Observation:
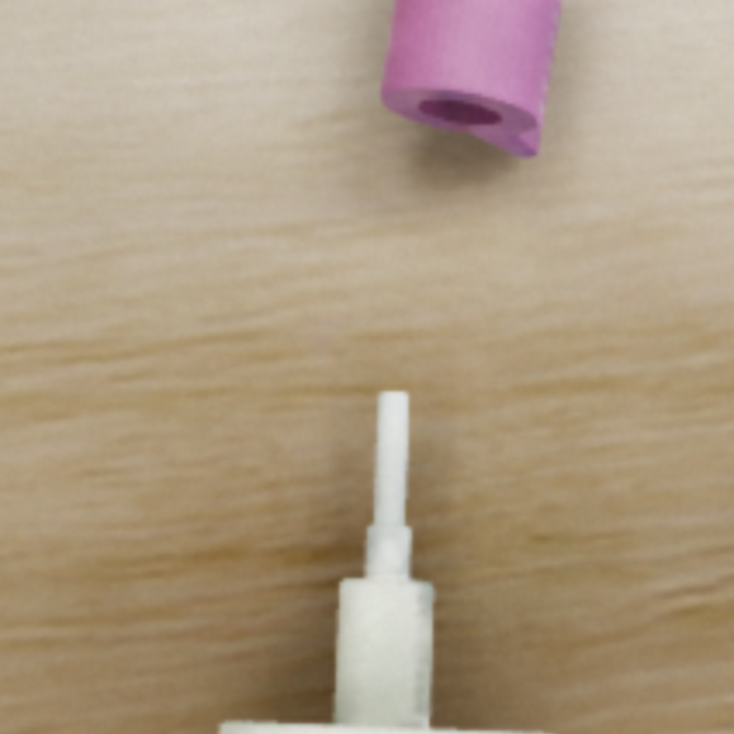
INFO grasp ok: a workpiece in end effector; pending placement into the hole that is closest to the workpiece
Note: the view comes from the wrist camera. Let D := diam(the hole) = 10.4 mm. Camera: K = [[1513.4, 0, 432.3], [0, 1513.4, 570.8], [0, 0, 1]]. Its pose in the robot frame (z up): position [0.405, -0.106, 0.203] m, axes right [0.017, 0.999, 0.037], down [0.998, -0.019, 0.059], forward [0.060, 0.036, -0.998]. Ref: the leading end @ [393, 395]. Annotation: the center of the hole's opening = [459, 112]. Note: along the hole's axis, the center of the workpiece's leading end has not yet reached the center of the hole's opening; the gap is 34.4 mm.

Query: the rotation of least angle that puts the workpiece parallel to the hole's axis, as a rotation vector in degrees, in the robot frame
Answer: [3, 15, -6]

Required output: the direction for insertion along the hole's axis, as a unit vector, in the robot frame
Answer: [-0.99, 0.17, 0.00]

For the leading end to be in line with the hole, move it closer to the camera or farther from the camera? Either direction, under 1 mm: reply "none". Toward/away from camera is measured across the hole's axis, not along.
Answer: closer

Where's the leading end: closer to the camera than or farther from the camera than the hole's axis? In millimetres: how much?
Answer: farther, 2.3 mm

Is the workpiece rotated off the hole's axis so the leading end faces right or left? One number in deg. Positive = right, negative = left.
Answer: -6.2

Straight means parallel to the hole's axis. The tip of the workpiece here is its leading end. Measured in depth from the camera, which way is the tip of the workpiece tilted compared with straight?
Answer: Away from the camera

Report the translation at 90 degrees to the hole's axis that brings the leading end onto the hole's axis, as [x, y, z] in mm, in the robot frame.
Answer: [0.4, 2.6, 2.3]

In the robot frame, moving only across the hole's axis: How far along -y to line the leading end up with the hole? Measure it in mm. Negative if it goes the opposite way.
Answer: -2.6
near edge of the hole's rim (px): [461, 101]
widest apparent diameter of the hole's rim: 86 px
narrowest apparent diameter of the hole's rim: 22 px
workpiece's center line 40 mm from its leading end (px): [380, 722]
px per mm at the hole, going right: 8.4
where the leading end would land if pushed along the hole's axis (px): [437, 113]
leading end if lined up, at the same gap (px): [415, 397]
